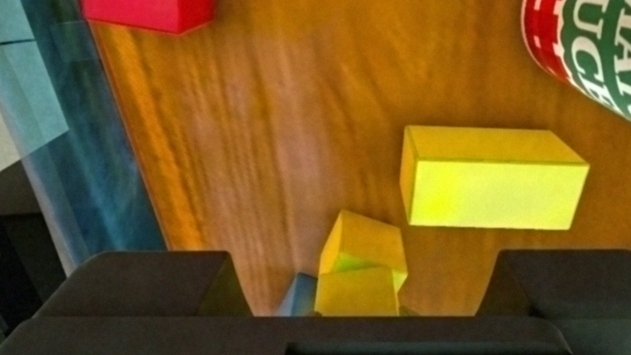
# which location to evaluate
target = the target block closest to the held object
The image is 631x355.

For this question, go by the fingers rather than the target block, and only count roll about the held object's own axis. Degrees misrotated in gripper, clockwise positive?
-9.0°

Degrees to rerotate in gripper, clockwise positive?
+9.0°

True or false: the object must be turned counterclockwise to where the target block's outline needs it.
False

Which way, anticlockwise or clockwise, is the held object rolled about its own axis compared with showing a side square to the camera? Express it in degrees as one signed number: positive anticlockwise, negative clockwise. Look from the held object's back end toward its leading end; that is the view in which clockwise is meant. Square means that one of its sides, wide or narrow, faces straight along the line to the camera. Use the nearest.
9.0

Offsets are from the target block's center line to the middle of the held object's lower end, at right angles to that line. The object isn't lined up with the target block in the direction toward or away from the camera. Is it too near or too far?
Too far

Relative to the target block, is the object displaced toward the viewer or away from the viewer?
Away from the viewer

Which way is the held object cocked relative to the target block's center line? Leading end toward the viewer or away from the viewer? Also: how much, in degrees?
0.8° toward
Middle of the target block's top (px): [360, 289]
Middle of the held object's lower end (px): [361, 296]
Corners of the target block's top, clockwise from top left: [339, 252], [409, 274], [380, 323], [314, 304]
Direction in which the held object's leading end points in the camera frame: [0.02, -0.42, 0.91]
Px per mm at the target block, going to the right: 2.5
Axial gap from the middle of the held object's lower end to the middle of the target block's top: 1.1 mm
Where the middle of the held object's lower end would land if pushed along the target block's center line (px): [361, 294]
